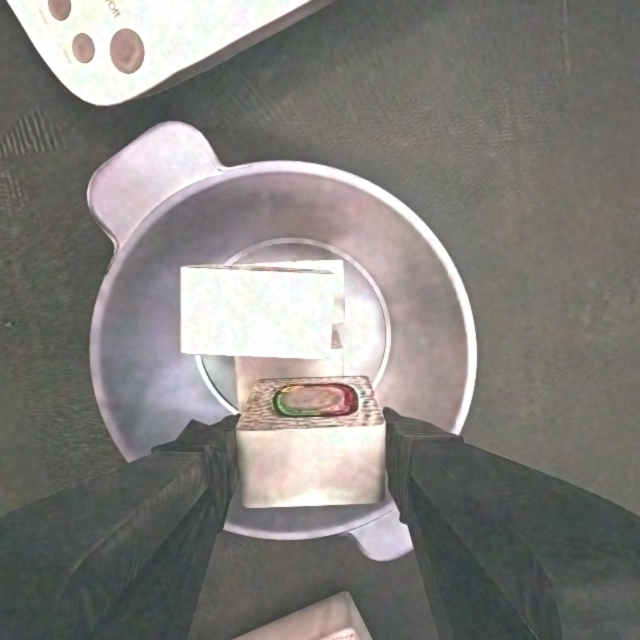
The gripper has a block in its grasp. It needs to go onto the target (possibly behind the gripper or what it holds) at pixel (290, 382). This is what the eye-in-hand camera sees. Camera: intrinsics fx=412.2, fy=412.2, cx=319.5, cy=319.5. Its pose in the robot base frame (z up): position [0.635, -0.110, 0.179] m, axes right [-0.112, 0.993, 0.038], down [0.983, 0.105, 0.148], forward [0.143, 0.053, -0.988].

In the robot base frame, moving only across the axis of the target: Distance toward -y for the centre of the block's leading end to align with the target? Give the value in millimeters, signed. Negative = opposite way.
+9
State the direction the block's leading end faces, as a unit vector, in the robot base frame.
[-0.07, 0.02, -1.00]
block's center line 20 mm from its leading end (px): (313, 435)
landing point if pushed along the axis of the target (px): (313, 403)
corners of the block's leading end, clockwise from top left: (257, 378), (367, 375), (368, 432), (261, 436)
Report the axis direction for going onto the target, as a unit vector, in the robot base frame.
[0.00, 0.00, -1.00]
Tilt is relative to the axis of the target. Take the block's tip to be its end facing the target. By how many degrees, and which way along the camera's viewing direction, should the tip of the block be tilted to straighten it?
4° away from the camera
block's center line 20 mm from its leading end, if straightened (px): (315, 430)
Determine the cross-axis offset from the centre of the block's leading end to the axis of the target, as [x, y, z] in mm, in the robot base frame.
[-6.9, -8.6, 0.0]
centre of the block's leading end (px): (313, 406)
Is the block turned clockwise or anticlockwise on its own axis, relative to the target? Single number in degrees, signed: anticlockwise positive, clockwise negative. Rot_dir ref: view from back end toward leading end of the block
-1
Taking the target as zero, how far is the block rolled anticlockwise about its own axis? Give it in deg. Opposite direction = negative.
-1
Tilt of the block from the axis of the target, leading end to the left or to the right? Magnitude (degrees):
right, 1°
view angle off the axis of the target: 17°
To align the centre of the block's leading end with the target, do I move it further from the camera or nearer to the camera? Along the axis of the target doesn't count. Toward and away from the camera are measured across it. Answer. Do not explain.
nearer
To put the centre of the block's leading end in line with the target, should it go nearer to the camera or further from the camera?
nearer
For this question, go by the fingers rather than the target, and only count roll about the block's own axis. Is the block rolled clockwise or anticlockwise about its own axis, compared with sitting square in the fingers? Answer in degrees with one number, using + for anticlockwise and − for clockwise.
+1
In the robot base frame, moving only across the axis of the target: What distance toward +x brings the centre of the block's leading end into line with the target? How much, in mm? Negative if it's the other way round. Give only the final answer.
-7
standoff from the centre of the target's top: 2 mm
